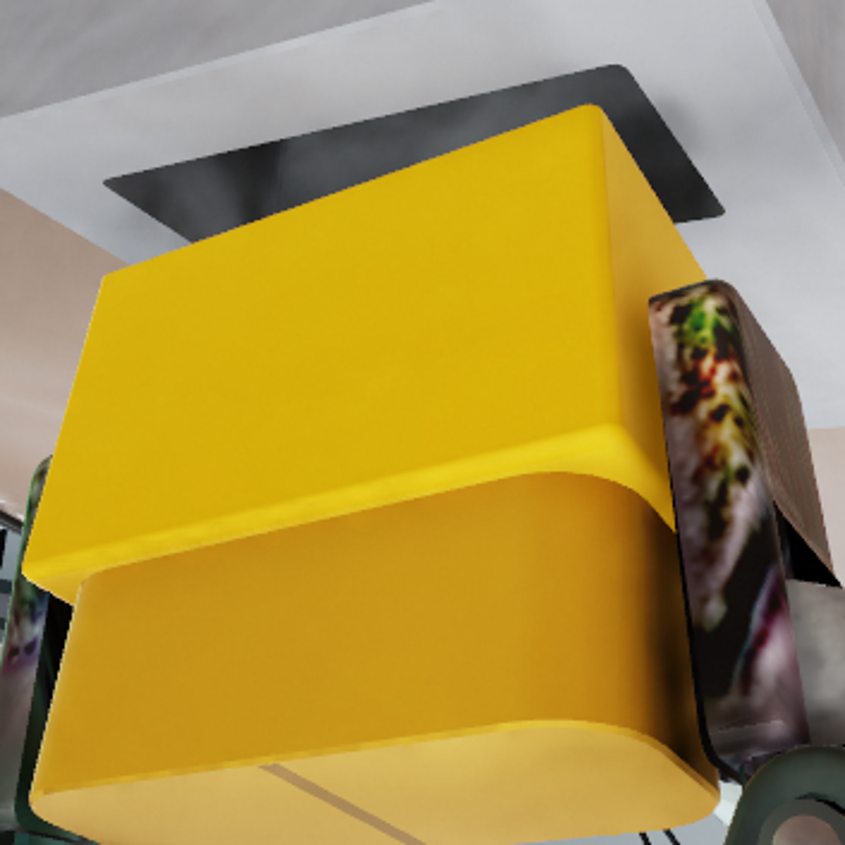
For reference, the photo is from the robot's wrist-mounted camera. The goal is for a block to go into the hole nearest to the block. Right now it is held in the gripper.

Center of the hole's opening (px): [408, 198]
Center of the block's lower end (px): [399, 279]
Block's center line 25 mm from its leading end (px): [383, 475]
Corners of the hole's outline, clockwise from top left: [97, 181], [622, 61], [729, 215], [263, 290]
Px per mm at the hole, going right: 8.6
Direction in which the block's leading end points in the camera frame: [0.05, -0.77, 0.64]
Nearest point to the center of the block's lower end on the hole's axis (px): [401, 276]
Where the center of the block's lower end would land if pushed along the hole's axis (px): [406, 201]
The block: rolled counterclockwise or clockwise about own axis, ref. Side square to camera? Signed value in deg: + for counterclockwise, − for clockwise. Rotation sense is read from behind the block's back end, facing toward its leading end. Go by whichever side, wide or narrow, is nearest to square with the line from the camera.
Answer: 33
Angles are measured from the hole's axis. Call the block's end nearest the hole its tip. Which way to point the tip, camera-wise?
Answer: Toward the camera.
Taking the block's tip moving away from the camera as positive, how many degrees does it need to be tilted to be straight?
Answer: -14°
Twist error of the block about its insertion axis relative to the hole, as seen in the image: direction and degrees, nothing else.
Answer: counterclockwise 2°
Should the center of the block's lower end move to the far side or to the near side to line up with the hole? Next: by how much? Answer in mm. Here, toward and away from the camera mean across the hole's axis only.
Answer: 0.8 mm to the near side
